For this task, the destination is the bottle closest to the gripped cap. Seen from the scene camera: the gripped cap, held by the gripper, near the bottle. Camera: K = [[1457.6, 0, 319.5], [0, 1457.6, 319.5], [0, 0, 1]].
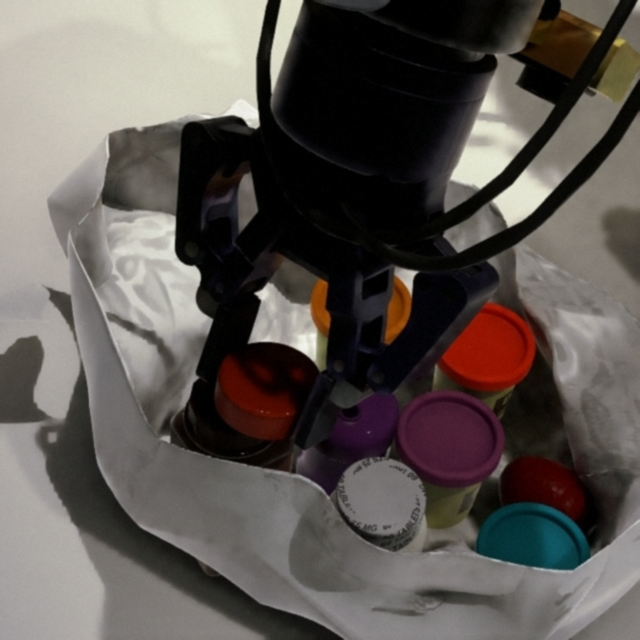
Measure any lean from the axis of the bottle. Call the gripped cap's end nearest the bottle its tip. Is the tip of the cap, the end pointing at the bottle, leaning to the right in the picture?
No
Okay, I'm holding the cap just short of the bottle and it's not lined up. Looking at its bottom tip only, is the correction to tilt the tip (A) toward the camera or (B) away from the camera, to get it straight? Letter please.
B
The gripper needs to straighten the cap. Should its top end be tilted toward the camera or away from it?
toward
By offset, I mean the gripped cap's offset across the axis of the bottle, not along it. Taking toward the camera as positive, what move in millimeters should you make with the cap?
-5 mm
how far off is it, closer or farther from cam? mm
closer, 5 mm
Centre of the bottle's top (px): (234, 398)
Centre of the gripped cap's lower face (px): (266, 401)
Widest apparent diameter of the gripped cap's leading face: 105 px
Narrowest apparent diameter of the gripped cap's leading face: 74 px
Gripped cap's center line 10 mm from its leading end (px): (269, 384)
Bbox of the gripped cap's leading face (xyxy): [214, 364, 318, 439]
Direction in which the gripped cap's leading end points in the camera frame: [-0.14, 0.74, 0.66]
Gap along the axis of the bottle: 7 mm
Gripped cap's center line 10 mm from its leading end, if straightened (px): (268, 386)
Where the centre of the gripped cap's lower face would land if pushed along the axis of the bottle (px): (266, 411)
